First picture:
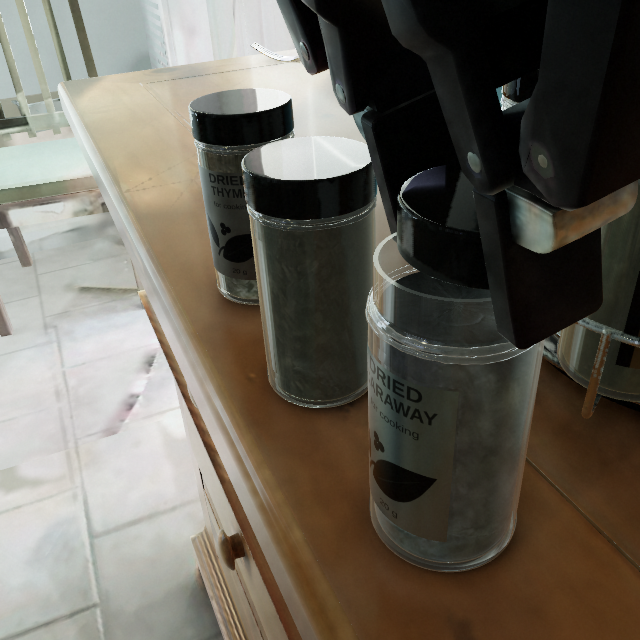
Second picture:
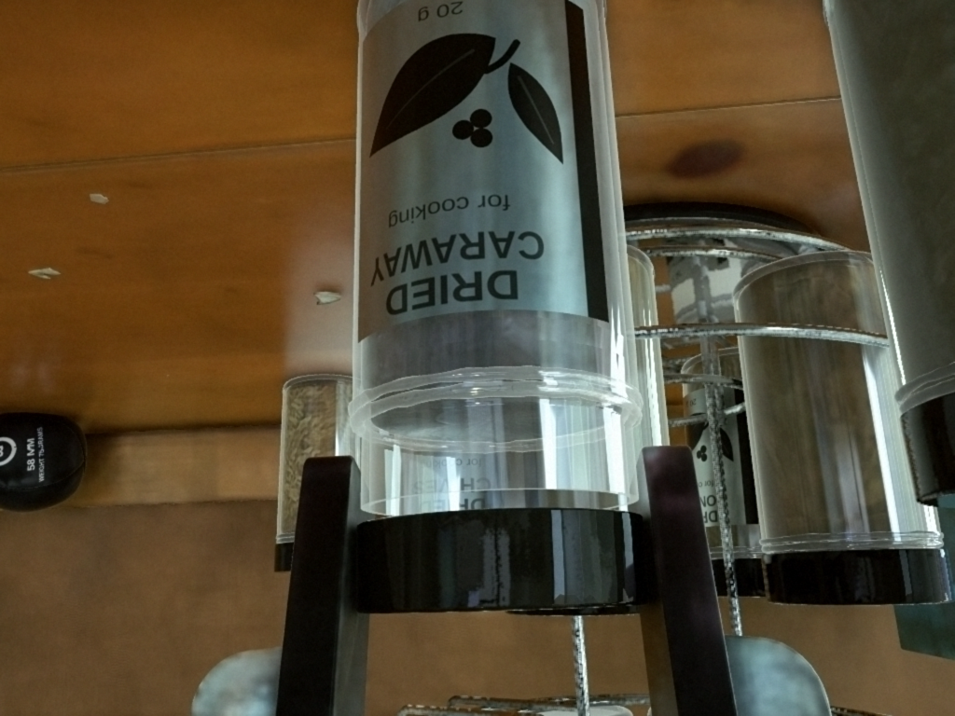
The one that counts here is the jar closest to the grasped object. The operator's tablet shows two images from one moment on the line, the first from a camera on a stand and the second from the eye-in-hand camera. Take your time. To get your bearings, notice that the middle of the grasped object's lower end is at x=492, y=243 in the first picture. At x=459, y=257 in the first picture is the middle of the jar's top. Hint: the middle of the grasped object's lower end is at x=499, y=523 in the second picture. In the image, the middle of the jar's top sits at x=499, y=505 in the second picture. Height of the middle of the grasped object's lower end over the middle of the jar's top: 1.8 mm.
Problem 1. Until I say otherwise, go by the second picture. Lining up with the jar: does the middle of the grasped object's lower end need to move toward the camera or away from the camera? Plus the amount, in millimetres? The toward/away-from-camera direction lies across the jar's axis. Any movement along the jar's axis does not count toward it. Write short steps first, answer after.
The second picture: leading end at x=499, y=523, jar at x=499, y=505
The first picture: leading end at x=492, y=243, jar at x=459, y=257
Let g be the gap along the axis, d the offset away from the second picture's camera, and s the offset to the right in the second picture
s ≈ -0.1 mm
In the second picture it looks 2.7 mm out along the axis: 0.99 g + 0.1 d = 2.7
In the first picture it looks 7.2 mm across the axis (right is positive): 0.85 d - 0.53 s = 7.2
Solving: g = 1.9 mm, d = 8.4 mm
Answer: Toward, 8.4 mm

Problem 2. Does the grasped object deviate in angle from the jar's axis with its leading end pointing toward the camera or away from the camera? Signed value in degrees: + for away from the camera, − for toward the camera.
0
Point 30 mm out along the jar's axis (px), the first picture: x=468, y=127
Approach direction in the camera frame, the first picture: [0.05, 0.84, 0.54]
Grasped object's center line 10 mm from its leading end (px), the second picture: x=501, y=590
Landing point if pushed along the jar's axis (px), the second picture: x=498, y=511
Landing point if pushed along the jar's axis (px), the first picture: x=491, y=250
